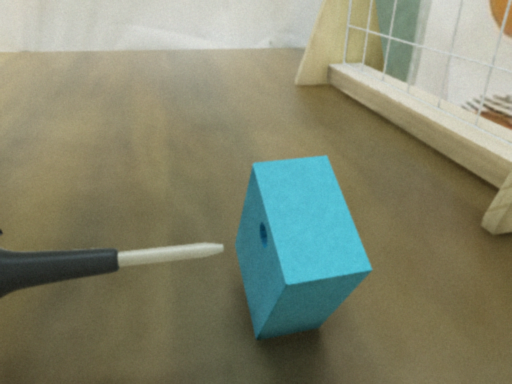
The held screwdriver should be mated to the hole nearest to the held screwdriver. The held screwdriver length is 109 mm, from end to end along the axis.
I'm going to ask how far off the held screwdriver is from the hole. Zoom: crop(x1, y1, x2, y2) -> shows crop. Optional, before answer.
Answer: crop(140, 170, 320, 350)
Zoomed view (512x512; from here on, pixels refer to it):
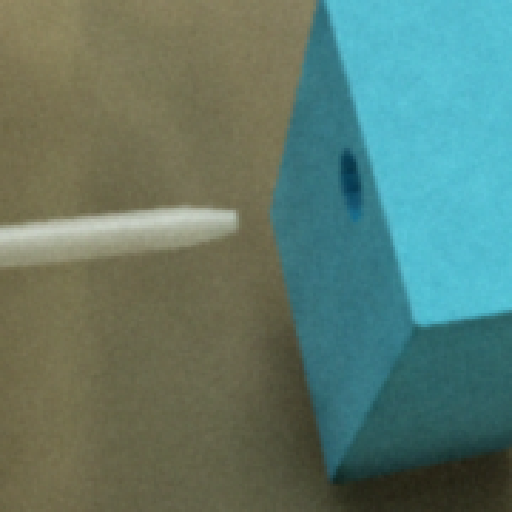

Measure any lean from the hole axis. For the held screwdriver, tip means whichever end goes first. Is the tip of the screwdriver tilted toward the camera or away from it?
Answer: toward

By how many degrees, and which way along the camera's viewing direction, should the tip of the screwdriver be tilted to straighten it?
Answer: 5° away from the camera

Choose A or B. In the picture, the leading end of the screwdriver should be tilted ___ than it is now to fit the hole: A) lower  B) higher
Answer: B

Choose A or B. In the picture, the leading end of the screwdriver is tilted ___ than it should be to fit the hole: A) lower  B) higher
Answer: A

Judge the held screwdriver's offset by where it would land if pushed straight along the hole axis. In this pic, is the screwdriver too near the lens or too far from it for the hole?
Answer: Too far

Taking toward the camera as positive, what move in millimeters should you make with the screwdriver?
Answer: 2.4 mm
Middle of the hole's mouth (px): (351, 185)
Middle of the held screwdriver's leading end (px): (236, 221)
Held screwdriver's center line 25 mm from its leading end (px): (21, 244)
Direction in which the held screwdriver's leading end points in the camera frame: [0.98, -0.09, 0.16]
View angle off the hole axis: 76°
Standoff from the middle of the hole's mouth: 13.9 mm
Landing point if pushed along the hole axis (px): (349, 204)
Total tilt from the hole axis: 5°
